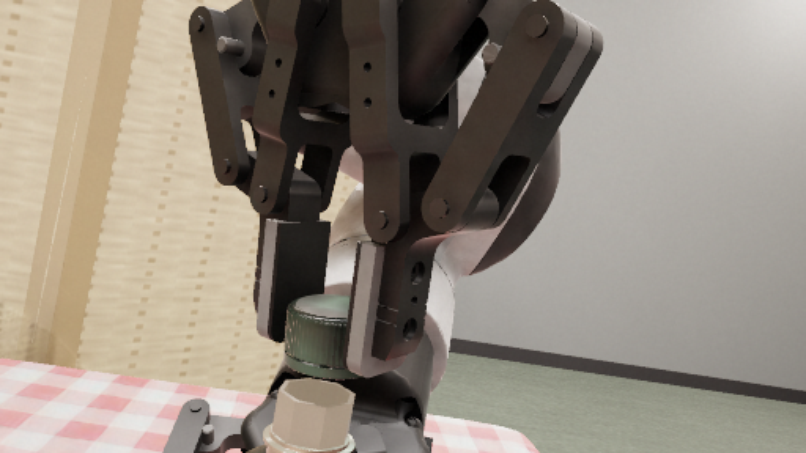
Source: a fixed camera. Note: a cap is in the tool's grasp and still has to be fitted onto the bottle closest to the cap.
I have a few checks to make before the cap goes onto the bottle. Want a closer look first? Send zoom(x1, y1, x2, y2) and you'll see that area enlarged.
zoom(230, 273, 410, 453)
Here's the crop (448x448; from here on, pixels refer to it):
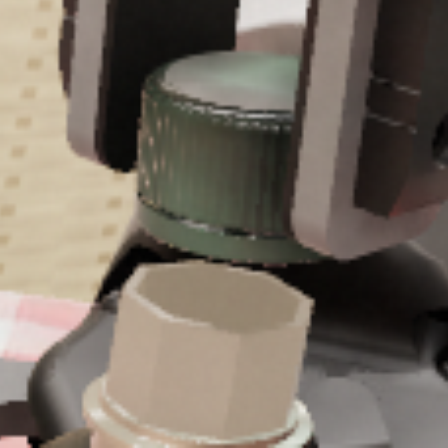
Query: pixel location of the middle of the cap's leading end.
(256, 218)
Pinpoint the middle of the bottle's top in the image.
(219, 295)
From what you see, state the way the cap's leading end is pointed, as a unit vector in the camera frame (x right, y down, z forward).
[-0.10, 0.98, 0.16]
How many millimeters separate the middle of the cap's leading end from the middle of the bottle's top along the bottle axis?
11.6 mm
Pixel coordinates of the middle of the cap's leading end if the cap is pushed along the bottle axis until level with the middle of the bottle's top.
(240, 308)
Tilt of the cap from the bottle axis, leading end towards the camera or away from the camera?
away
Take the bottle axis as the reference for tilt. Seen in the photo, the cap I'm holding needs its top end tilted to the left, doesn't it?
No
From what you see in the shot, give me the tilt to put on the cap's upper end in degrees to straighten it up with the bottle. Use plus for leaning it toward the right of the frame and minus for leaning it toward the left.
4°
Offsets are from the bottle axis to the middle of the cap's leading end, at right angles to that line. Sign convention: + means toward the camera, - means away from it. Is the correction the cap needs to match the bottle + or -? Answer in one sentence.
The correction is -.
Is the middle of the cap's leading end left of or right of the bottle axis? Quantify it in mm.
2.9 mm right
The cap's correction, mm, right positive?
-2.9 mm
